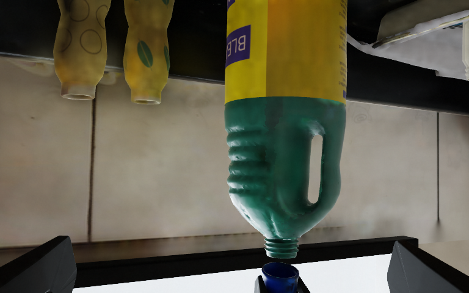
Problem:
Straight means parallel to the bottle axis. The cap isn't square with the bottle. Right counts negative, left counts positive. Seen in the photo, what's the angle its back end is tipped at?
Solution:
3°
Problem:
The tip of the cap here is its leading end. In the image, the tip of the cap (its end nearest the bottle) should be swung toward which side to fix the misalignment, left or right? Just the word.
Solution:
left
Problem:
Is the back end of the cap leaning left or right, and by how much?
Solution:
Left, 3°
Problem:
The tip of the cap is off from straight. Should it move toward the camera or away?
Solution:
away
